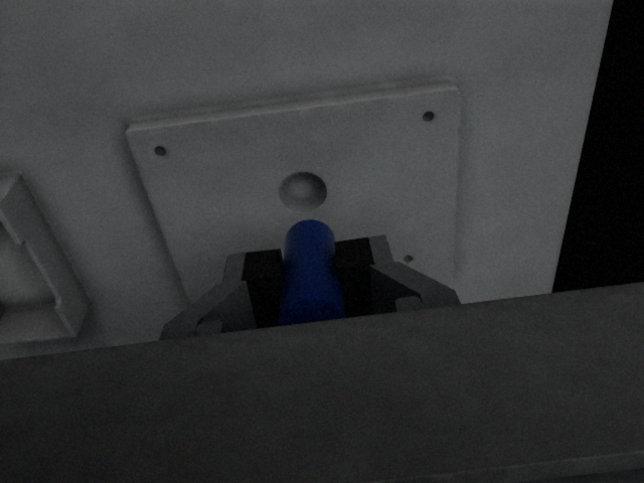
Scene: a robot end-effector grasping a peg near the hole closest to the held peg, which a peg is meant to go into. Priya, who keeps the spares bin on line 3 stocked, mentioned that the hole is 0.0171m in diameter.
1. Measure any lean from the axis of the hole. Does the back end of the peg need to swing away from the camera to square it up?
Yes
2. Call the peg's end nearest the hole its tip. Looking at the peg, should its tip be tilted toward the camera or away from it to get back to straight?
toward
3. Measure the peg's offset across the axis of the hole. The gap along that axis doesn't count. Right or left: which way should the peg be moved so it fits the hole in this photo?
left
